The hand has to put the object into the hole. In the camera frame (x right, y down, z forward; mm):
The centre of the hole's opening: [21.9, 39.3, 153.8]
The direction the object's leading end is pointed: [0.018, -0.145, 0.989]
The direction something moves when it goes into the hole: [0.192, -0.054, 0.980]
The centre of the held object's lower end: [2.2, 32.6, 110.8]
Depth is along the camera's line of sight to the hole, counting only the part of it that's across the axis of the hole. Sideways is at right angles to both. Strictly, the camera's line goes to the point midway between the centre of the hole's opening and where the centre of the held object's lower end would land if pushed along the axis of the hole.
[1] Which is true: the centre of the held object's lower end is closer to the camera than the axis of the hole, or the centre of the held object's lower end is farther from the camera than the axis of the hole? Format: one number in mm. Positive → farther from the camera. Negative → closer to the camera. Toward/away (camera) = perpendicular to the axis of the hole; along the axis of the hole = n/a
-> -5.4

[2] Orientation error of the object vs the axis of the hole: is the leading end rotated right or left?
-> left

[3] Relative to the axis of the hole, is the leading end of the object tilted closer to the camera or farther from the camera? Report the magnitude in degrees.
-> closer, 2°

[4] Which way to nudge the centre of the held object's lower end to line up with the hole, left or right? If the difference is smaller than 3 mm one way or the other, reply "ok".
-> right
